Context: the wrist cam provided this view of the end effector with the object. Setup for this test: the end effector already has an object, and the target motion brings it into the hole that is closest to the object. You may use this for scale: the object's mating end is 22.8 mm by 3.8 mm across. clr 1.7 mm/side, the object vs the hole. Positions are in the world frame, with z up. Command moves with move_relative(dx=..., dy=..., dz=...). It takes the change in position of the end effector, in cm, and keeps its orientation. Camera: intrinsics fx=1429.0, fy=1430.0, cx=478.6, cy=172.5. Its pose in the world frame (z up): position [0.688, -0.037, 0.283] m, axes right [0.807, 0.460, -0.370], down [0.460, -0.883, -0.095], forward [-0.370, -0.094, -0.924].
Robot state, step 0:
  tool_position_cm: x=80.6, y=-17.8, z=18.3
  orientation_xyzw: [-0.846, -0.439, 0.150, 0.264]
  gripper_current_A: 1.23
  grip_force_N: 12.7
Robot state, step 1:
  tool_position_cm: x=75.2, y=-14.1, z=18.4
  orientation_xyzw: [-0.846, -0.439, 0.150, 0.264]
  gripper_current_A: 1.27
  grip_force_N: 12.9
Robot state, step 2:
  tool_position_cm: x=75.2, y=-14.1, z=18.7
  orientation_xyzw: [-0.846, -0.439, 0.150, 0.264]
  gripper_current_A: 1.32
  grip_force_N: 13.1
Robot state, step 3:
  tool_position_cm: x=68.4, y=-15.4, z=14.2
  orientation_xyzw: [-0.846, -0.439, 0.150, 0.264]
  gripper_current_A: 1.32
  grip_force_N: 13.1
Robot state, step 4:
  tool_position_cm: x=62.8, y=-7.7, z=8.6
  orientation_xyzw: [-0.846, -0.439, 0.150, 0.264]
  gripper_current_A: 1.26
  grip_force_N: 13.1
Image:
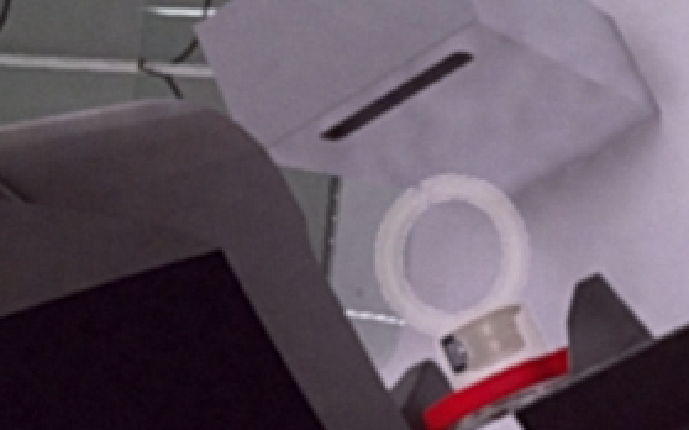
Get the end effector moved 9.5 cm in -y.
move_relative(dx=0.0, dy=-9.5, dz=0.0)
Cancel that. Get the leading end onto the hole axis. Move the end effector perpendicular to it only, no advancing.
move_relative(dx=0.0, dy=0.0, dz=-0.5)
